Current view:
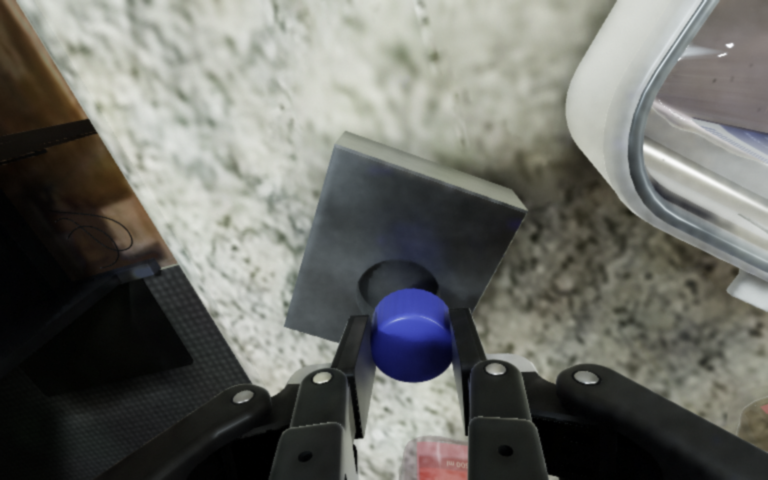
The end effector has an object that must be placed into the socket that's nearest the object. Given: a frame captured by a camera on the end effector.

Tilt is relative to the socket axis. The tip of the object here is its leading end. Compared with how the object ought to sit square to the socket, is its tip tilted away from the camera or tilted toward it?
Away from the camera

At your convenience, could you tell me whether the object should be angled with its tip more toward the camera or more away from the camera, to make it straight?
Toward

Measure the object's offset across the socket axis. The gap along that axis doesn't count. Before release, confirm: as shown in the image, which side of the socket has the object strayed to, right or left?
Right

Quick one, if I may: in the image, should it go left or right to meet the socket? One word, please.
left

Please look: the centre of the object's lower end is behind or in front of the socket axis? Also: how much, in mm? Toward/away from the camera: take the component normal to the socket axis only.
Behind, 1.9 mm

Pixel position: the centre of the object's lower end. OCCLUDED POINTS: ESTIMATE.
(411, 323)

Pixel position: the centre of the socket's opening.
(397, 296)

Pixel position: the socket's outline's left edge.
(355, 295)

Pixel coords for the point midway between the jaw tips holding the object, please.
(411, 337)

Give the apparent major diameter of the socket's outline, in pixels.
85 px

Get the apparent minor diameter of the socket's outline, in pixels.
71 px

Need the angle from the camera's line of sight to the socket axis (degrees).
34°

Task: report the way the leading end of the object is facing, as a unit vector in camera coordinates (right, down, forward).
[0.06, -0.40, 0.92]

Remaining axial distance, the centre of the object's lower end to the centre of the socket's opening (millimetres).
15.2 mm

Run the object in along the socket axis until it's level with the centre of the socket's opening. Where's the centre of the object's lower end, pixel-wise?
(411, 300)
